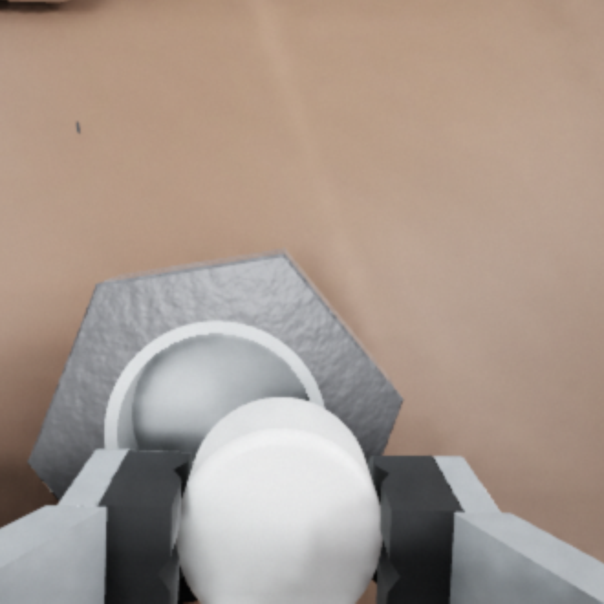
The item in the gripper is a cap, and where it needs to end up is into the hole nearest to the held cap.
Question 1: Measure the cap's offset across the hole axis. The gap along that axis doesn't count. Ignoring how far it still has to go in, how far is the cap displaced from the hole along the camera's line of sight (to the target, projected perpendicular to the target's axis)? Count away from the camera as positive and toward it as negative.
+6.5 mm

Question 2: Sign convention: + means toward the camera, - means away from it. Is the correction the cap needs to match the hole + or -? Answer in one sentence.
The correction is +.

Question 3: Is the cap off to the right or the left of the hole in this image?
The right

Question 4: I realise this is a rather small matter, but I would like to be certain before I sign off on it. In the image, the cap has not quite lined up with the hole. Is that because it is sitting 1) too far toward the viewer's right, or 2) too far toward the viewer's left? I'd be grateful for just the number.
1
